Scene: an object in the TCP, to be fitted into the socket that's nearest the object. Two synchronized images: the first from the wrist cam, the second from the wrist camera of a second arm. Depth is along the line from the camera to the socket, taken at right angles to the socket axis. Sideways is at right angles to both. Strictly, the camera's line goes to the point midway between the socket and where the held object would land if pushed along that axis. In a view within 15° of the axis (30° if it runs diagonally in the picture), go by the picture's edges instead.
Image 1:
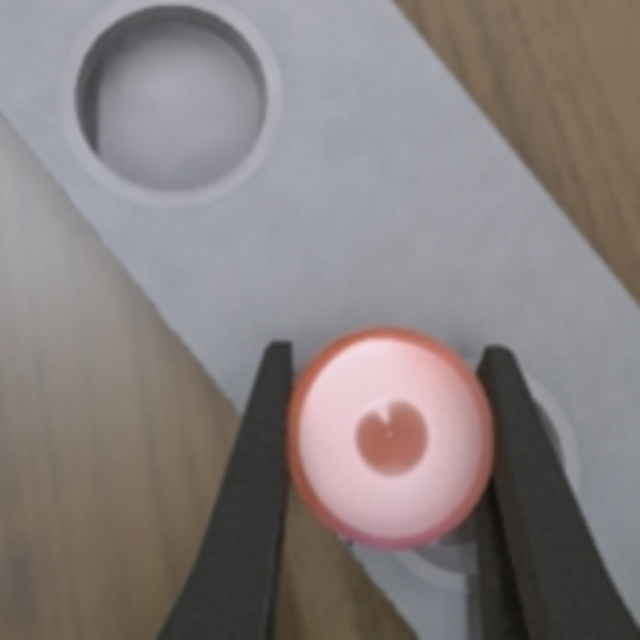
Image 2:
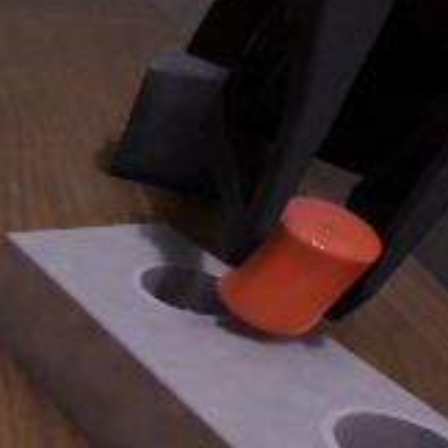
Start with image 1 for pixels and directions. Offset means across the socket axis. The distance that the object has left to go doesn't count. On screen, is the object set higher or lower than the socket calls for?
higher
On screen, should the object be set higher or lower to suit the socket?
lower
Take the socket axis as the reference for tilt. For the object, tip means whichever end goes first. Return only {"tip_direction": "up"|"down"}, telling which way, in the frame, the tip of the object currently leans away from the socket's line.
{"tip_direction": "down"}
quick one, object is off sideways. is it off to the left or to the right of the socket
to the left
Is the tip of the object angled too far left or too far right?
Too far right
